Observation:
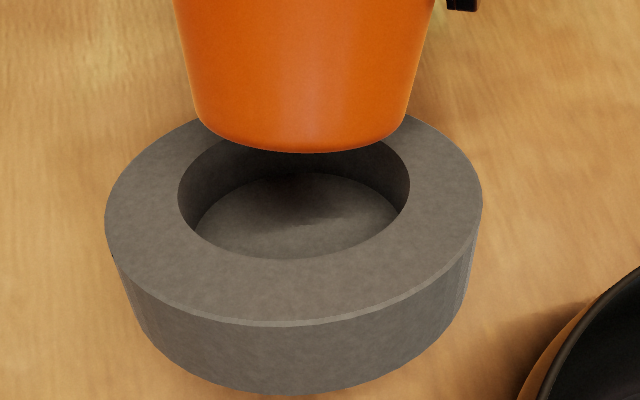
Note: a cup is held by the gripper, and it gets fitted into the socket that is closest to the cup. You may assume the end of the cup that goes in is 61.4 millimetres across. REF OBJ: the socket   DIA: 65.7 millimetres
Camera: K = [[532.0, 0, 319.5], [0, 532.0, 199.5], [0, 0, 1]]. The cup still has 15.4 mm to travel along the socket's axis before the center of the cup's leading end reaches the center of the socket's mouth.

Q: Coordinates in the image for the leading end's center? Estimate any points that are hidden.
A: (300, 118)
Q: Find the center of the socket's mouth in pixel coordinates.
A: (293, 179)
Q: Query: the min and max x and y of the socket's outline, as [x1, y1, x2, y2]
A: [177, 121, 409, 259]
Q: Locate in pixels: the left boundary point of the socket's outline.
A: (178, 187)
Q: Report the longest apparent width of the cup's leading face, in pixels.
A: 196 px
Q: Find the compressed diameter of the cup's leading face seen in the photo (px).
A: 67 px
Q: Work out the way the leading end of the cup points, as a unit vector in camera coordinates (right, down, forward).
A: [-0.04, 0.88, 0.47]
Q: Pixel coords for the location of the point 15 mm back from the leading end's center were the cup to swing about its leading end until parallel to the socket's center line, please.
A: (297, 67)
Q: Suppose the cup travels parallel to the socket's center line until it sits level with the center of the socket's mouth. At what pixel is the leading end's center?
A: (303, 164)
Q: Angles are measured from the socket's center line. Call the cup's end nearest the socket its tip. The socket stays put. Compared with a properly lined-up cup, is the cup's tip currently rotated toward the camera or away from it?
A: The tip is rotated 9° toward the camera.
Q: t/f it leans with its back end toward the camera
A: false
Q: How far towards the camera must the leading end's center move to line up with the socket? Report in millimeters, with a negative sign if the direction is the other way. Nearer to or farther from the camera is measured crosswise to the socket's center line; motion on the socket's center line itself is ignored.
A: 7
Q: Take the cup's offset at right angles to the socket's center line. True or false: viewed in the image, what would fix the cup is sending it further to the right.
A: False
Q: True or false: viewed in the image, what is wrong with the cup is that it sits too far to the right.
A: True
